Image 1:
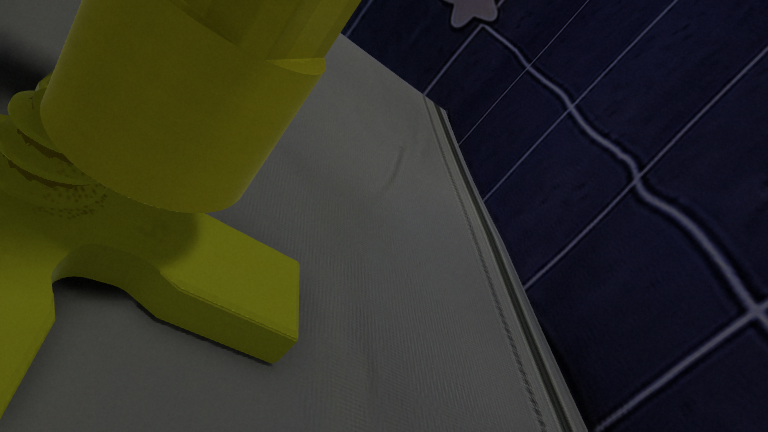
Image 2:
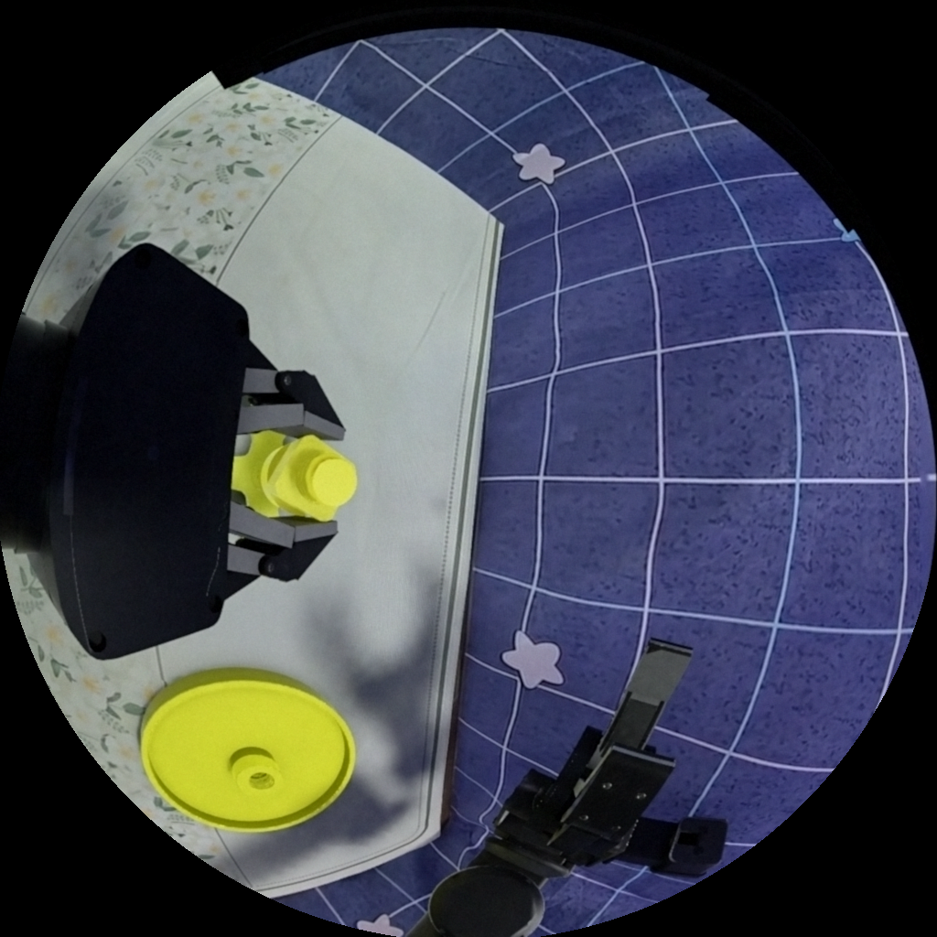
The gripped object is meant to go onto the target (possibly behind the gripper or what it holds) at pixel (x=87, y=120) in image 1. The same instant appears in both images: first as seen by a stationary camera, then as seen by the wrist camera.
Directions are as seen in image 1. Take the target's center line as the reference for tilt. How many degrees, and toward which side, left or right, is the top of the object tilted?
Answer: 3.5 degrees, left
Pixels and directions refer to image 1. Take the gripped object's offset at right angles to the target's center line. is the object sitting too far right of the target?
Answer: yes
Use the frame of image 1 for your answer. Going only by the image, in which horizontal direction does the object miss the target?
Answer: Rightward
